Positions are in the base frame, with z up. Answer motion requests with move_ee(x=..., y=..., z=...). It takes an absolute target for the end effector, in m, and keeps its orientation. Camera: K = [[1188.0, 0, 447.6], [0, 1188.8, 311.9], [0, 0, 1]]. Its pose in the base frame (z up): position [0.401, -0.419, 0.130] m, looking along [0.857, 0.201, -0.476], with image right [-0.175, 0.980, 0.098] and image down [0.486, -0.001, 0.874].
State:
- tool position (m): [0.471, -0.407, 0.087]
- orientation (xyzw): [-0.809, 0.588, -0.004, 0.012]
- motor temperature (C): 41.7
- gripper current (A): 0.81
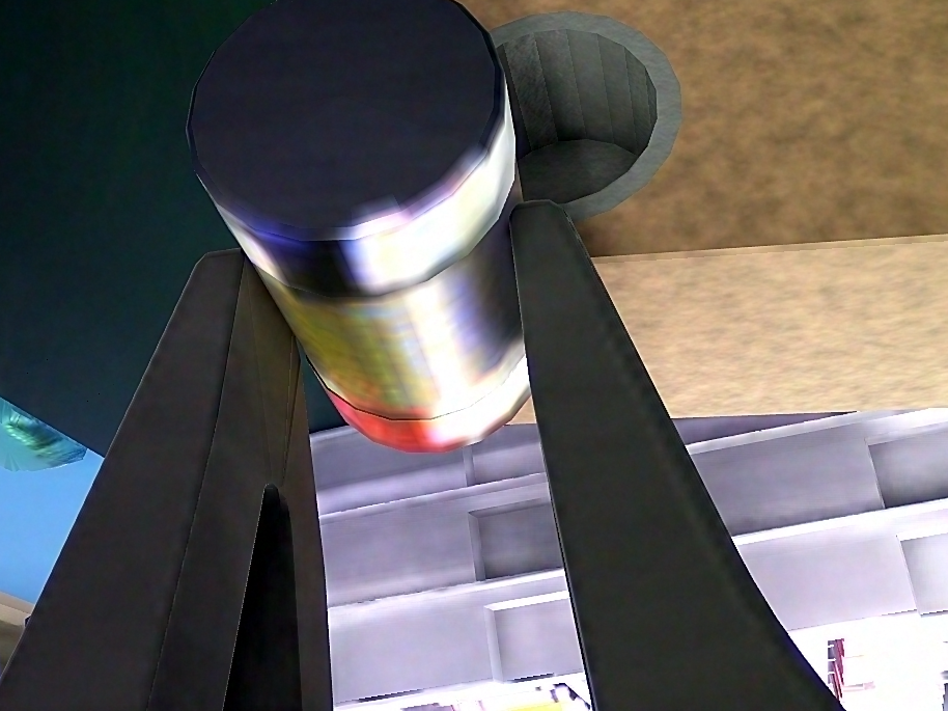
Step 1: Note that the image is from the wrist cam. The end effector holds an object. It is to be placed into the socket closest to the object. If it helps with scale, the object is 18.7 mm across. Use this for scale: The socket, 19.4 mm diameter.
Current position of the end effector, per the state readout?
[0.471, -0.407, 0.087]

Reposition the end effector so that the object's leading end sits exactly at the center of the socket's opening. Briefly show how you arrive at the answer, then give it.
Now at [0.471, -0.407, 0.087]
Move by [-0.003, 0.012, -0.022]
x: 0.471 - 0.003 = 0.468
y: -0.407 + 0.012 = -0.395
z: 0.087 - 0.022 = 0.065
Final answer: move_ee(x=0.468, y=-0.395, z=0.065)
